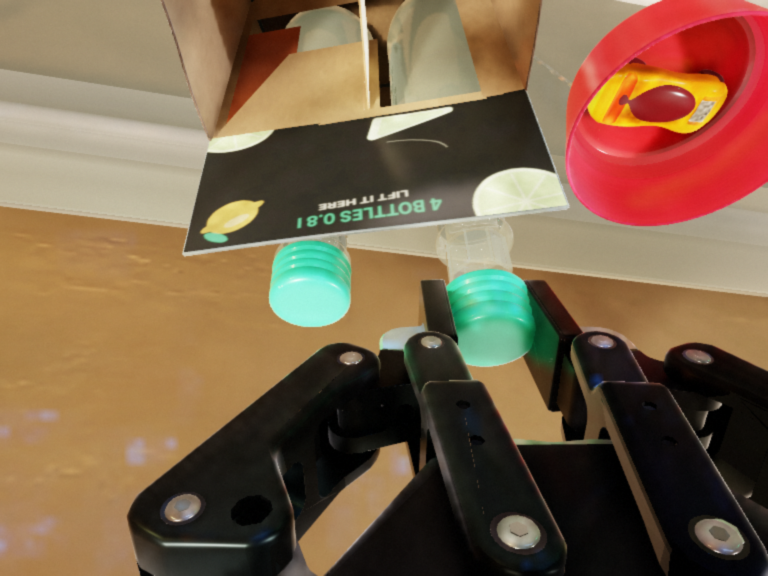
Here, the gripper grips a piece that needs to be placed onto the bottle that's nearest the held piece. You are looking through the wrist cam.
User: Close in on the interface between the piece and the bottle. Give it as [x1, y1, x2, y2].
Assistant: [390, 200, 580, 390]
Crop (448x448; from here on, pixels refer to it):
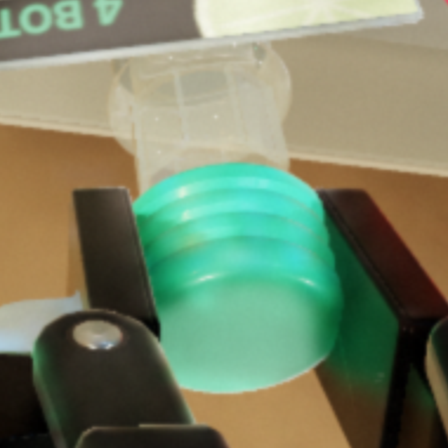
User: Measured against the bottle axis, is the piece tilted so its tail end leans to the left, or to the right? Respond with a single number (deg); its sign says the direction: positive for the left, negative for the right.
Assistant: 0.8
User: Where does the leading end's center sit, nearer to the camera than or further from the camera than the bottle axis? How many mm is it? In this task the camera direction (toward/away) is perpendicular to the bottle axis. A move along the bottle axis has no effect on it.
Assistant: Nearer, 3.4 mm
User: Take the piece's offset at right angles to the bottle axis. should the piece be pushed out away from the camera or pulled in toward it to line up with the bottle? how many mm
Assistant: pushed out away from the camera, 3.4 mm
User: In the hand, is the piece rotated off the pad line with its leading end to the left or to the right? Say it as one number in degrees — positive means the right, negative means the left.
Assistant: -0.6
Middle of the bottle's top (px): x=214, y=187
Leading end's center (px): x=219, y=228
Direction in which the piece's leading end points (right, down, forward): [-0.01, -0.76, 0.65]
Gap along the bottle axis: 9.6 mm
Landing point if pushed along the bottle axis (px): x=209, y=171
